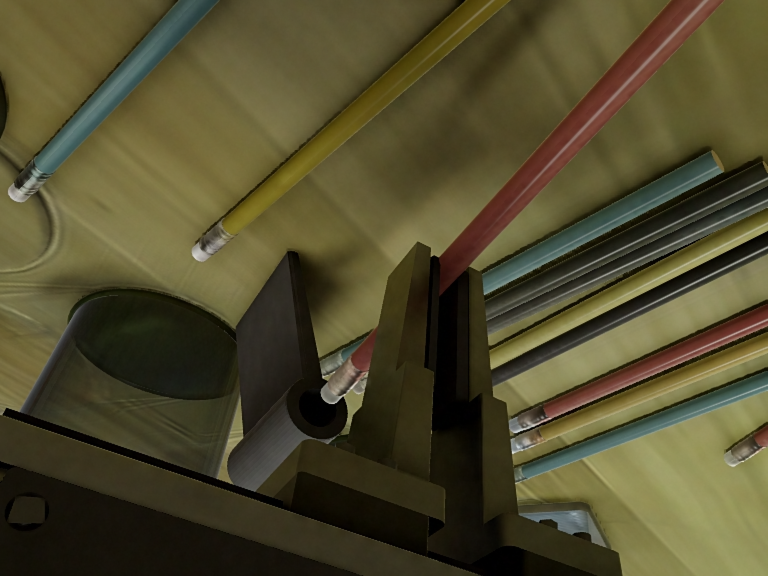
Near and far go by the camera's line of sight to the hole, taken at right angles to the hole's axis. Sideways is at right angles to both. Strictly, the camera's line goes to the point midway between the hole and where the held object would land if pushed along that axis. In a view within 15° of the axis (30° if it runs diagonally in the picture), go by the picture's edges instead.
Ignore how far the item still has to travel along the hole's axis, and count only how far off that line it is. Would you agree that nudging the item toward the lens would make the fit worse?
No
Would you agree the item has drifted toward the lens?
No
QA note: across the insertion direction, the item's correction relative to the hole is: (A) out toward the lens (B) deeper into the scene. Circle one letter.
A
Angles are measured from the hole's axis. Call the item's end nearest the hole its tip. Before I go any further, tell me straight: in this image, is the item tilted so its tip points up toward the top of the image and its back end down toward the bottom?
No
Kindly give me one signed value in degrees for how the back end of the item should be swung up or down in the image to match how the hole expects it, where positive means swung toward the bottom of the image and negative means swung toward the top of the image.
+2°
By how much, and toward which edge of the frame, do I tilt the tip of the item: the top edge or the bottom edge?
2° toward the top edge
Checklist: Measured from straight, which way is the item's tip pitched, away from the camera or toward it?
The tip is pitched 3° toward the camera.
